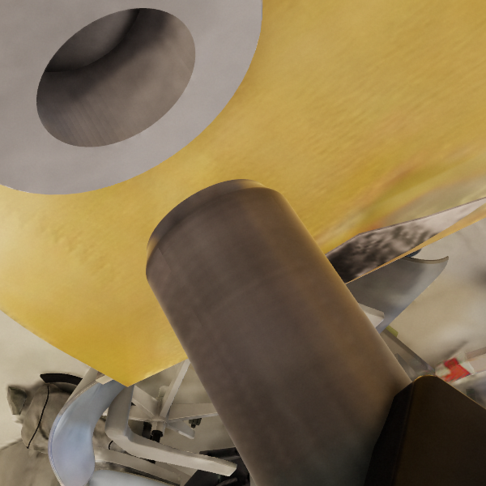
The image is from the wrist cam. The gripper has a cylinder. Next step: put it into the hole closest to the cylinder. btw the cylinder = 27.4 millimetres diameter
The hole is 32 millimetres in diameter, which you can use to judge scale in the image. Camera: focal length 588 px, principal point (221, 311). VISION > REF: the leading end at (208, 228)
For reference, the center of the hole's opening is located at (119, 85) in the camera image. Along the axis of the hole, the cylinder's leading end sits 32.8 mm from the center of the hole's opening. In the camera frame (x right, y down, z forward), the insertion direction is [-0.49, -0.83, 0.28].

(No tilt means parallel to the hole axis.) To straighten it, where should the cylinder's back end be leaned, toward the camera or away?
It should be leaned away from the camera.
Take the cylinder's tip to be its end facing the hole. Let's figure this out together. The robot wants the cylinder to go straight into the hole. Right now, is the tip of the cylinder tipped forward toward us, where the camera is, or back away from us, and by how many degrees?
Back away from us, 5.4 degrees.
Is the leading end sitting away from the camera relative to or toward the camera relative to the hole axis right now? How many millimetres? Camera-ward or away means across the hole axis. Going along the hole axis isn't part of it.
away, 2.2 mm
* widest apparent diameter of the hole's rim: 174 px
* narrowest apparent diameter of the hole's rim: 119 px
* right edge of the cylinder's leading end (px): (270, 190)
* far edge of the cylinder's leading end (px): (225, 254)
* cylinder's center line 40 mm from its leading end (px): (331, 431)
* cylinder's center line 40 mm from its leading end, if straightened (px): (334, 431)
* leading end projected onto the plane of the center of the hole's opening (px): (124, 91)
